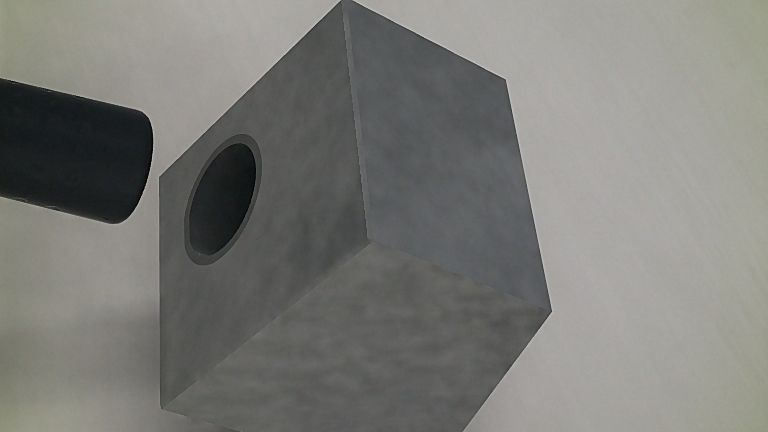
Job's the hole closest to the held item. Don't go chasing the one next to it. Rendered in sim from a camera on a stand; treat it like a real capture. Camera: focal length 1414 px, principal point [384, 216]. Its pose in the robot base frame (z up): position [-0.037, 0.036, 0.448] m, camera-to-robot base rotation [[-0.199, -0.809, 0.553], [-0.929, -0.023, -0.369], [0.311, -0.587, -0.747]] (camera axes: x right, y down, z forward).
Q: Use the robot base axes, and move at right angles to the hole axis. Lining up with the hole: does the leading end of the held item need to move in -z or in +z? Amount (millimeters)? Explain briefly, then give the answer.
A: Move down in the image ≈ -0.7 mm, along [-0.70, 0.33, -0.64]
Move away from the camera ≈ -4.9 mm, along [0.71, 0.19, -0.68]
z: -0.7 × -0.64 + -4.9 × -0.68 = 3.8 mm
=> +z, 3.8 mm
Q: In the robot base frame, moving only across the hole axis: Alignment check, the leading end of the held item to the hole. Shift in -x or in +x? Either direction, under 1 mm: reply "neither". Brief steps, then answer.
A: Move down in the image ≈ -0.7 mm, along [-0.70, 0.33, -0.64]
Move away from the camera ≈ -4.9 mm, along [0.71, 0.19, -0.68]
x: -0.7 × -0.7 + -4.9 × 0.71 = -3.0 mm
=> -x
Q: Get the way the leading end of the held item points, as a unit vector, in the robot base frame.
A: [-0.09, -0.97, -0.20]
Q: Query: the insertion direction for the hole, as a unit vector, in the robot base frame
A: [-0.10, -0.93, -0.36]
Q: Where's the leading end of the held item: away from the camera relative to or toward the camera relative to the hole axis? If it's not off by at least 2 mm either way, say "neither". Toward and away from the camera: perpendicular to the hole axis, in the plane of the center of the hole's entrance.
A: Away
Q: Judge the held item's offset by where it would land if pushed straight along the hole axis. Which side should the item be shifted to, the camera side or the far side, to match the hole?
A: The camera side, 4.9 mm.
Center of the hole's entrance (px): [221, 199]
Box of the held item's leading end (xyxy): [113, 113, 157, 225]
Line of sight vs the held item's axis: 72 degrees
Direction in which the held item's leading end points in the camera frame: [0.86, 0.21, 0.46]
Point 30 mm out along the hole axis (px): [85, 146]
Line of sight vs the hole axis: 63 degrees
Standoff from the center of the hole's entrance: 17.2 mm
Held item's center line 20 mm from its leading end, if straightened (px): [40, 132]
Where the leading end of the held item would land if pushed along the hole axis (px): [209, 198]
